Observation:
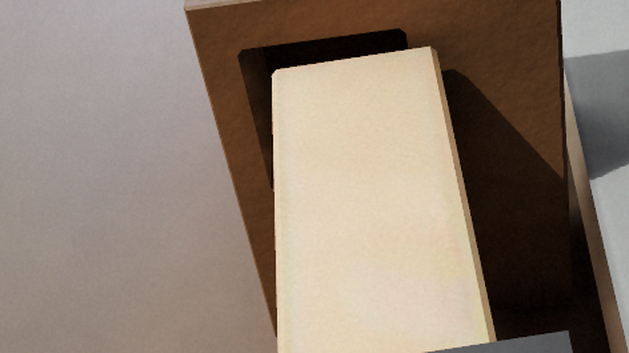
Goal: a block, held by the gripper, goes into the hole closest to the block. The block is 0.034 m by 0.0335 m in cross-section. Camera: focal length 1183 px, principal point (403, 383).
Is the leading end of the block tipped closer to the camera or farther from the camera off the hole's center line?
Closer

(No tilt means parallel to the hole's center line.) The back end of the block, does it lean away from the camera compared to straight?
Yes

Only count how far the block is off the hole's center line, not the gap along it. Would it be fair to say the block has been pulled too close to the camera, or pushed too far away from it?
pushed

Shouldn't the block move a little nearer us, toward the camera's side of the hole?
Yes

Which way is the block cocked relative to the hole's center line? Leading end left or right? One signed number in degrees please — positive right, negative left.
-3.5

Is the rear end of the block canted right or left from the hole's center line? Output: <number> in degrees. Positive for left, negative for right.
-3.5

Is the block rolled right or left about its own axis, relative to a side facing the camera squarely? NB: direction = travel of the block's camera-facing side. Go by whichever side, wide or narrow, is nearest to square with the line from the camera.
Left

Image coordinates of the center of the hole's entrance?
(334, 114)

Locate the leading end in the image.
(364, 126)

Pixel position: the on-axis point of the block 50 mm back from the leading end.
(382, 283)

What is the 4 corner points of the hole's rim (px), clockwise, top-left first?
(235, 50), (405, 27), (425, 172), (271, 192)

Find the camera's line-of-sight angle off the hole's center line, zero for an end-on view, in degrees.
31.4°

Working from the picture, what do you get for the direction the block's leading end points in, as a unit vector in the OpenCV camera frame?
[-0.09, -0.72, 0.69]

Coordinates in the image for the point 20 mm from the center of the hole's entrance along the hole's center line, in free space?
(333, 167)

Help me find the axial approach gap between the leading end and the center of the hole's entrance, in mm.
3 mm

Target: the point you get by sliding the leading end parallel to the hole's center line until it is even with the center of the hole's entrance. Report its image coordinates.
(364, 119)

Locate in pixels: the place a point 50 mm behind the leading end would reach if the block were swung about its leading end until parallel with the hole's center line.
(366, 276)
